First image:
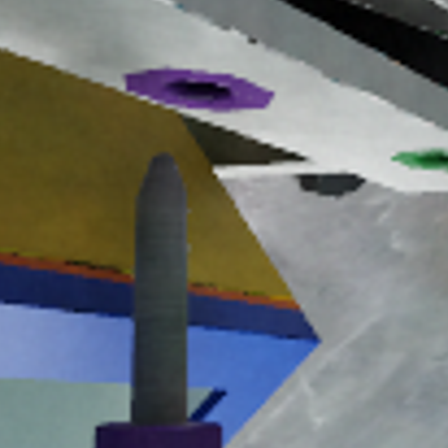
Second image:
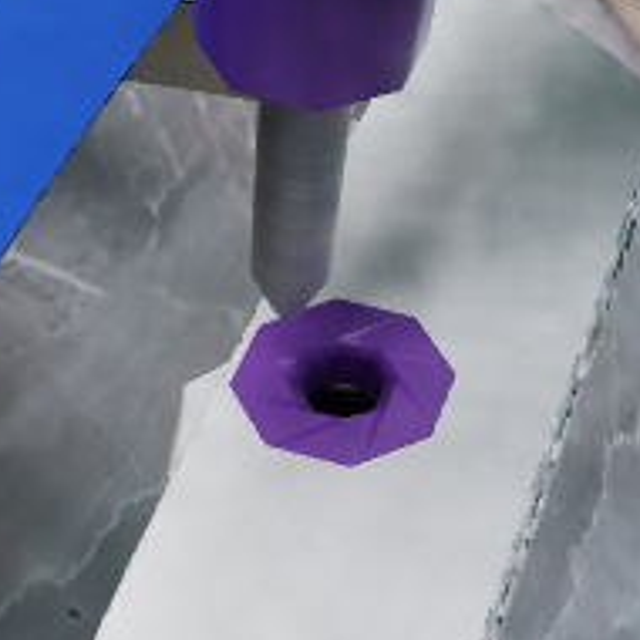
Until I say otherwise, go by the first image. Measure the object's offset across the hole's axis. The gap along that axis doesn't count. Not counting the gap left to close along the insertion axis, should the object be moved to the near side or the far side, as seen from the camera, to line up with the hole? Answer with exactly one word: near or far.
near
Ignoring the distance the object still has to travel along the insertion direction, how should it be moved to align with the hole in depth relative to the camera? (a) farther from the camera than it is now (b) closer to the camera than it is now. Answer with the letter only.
b
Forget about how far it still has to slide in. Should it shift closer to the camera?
Yes
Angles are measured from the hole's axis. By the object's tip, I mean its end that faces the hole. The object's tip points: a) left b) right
a
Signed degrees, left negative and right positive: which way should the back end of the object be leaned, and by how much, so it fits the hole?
-6.6°
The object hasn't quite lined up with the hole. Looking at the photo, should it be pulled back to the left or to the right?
It should be pulled back to the right.
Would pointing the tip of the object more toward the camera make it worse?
No
